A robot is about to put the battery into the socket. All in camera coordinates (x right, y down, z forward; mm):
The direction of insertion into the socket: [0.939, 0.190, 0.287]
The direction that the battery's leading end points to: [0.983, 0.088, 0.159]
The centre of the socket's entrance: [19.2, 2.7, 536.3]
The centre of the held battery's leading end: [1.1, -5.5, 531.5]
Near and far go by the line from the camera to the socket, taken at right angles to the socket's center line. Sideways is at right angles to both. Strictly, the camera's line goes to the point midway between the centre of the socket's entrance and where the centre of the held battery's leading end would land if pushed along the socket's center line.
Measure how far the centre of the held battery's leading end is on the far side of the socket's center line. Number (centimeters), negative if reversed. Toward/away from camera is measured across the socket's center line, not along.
0.1
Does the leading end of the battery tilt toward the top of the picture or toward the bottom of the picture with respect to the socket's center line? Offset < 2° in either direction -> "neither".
Up
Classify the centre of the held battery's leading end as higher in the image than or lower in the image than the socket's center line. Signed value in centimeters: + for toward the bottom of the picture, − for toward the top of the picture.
-0.4
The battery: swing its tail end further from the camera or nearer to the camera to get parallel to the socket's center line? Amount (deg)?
7° nearer
